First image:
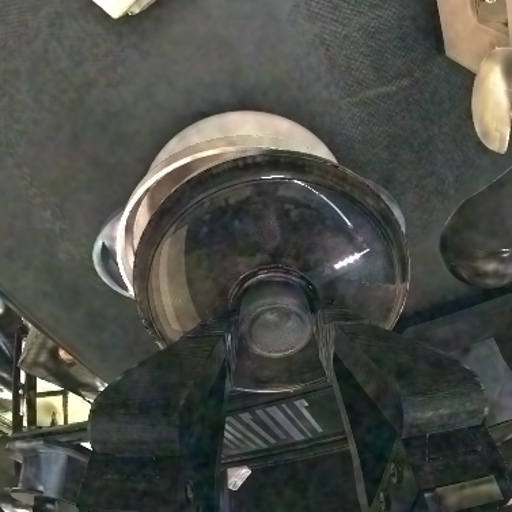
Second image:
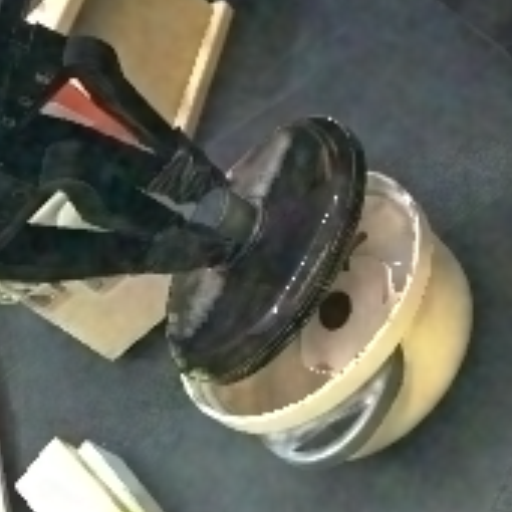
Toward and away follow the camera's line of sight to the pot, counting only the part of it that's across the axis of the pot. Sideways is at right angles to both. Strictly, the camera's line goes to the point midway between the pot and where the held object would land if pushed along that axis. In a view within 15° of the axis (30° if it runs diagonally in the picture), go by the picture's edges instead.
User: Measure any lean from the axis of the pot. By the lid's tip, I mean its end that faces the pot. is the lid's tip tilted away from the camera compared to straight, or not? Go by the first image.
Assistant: yes
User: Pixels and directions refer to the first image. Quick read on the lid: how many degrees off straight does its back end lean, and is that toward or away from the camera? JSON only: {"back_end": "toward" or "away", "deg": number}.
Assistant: {"back_end": "toward", "deg": 14}
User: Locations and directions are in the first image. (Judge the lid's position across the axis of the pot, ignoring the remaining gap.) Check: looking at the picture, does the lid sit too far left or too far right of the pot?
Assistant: Too far right
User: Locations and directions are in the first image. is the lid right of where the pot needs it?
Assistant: yes
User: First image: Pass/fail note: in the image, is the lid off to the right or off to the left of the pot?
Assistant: Off to the right
